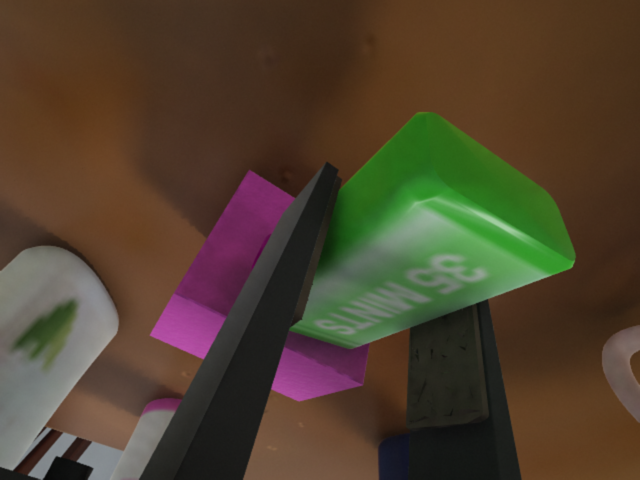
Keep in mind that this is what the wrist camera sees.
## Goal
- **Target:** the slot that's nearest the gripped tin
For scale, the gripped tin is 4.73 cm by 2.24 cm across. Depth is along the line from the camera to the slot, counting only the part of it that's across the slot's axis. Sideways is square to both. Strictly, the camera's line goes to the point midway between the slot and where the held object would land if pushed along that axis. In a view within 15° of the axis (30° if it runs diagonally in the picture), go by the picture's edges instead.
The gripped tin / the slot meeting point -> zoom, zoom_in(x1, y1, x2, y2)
zoom_in(160, 90, 550, 480)
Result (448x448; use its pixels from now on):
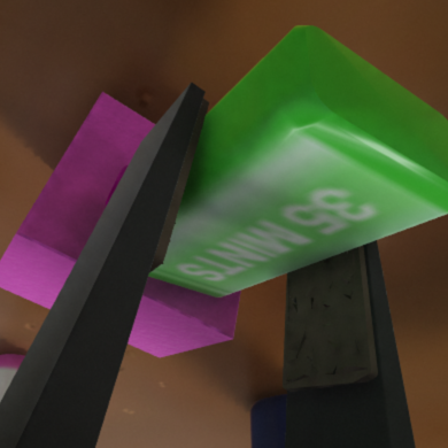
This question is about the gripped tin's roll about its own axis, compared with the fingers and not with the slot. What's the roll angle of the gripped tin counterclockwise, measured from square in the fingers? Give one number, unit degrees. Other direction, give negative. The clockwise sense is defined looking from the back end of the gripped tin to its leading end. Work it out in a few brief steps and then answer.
Across its leading end, its midline runs from (165, 283) to (173, 222)
Square in the fingers, that would run from (160, 281) to (178, 224)
So it's rolled about 10° counterclockwise
=> 10
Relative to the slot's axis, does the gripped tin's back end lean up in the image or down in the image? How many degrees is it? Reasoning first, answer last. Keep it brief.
Leading end at (170, 251)
50 mm back along its center line: (269, 190)
If it were straight, that would be at (267, 188)
The difference has a component of 3.1 px down in the image
At about 4.08 px/mm, that's 3.1 / 4.08 = 0.8 mm
Its back end leans asin(0.8 / 50) = 1° that way, so its leading end points up in the image
=> Down, 1°
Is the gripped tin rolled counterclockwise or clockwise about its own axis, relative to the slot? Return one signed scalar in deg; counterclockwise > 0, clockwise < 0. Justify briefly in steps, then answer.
Across its leading end, its midline runs from (165, 283) to (173, 222)
Matched to the slot, that would run from (160, 281) to (178, 224)
So it's rolled about 10° counterclockwise
=> 10
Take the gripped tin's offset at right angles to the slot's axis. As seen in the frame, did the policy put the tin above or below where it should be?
Below
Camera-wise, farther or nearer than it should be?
Nearer
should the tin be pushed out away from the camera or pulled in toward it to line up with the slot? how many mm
pushed out away from the camera, 9.6 mm
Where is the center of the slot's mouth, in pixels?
(172, 218)
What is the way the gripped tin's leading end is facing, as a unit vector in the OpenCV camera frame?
[-0.52, 0.45, 0.73]
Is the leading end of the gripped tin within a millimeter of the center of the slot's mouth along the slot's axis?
Yes
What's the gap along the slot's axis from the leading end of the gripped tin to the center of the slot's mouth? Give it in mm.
0.7 mm
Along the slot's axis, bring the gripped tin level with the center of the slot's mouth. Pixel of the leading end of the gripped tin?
(169, 252)
